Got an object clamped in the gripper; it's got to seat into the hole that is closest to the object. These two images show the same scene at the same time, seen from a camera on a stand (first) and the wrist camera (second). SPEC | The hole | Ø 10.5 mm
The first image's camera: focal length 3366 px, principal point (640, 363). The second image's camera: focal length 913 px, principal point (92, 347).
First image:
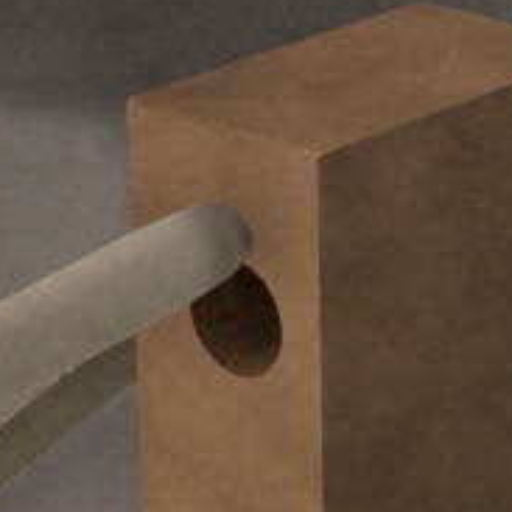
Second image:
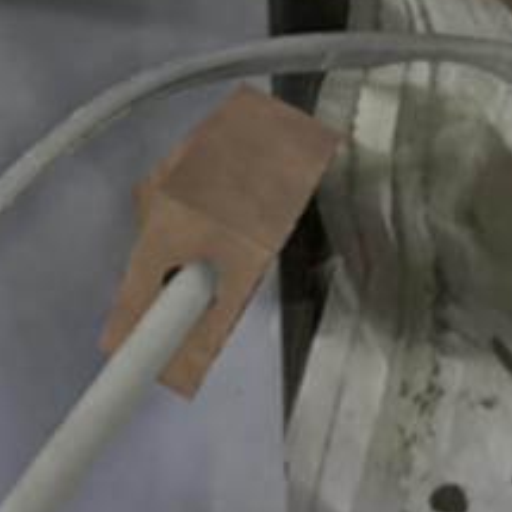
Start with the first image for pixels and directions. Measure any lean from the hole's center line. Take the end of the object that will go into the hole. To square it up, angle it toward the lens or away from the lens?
Away from the lens
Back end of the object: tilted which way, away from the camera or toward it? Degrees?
Away from the camera, 7°
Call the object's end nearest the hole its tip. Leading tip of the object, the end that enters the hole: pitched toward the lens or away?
Toward the lens
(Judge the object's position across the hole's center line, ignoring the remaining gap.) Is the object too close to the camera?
Yes.
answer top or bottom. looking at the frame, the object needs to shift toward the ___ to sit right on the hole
bottom
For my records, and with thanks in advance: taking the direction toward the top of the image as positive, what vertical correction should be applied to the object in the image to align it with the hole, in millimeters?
-6.9 mm
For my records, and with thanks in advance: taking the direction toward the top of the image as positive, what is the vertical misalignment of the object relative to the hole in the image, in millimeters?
+6.9 mm
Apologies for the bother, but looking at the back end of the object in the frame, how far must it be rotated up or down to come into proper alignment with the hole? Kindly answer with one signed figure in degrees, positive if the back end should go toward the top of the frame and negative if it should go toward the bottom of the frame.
+6°
